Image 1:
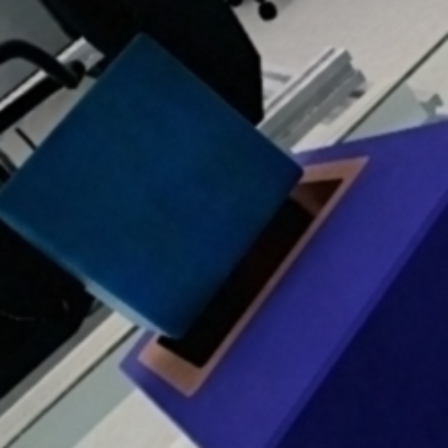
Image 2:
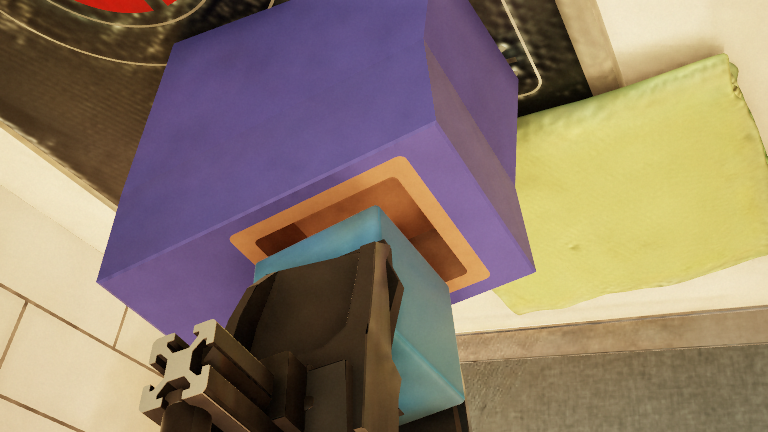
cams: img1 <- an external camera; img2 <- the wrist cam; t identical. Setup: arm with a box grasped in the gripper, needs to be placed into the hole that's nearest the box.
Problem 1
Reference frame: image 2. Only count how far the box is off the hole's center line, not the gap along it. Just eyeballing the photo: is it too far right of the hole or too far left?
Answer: It's too far left.

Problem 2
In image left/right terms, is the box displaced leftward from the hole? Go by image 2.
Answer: Yes

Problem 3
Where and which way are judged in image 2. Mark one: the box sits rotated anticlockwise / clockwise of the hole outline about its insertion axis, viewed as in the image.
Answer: anticlockwise

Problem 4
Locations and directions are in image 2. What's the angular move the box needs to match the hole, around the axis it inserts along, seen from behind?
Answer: 2 degrees clockwise
